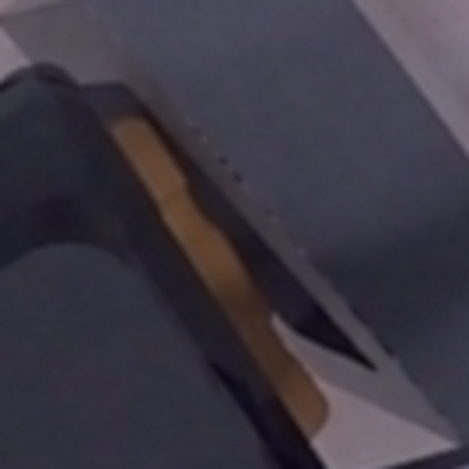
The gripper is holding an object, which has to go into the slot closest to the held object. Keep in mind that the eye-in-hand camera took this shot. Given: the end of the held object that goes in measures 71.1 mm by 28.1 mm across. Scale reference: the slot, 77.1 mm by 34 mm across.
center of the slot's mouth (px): (224, 229)
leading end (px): (205, 270)
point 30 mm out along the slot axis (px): (116, 344)
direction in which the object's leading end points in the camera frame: [0.68, -0.55, 0.48]
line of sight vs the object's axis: 63.5°
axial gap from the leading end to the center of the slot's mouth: 8.8 mm
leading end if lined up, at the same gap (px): (193, 262)
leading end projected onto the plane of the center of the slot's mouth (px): (236, 236)

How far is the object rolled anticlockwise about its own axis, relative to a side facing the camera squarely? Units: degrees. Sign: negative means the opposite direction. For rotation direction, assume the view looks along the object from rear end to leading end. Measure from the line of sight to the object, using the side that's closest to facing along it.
-23.7

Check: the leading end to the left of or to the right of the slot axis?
right

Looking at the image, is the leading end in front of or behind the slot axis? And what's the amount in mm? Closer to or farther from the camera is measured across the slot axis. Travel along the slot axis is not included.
Unclear from this view: probably between 7.0 mm in front and 7.0 mm behind. A closer look or another angle would help.

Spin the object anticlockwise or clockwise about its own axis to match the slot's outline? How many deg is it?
0.2° clockwise

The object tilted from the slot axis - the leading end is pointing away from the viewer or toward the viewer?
away
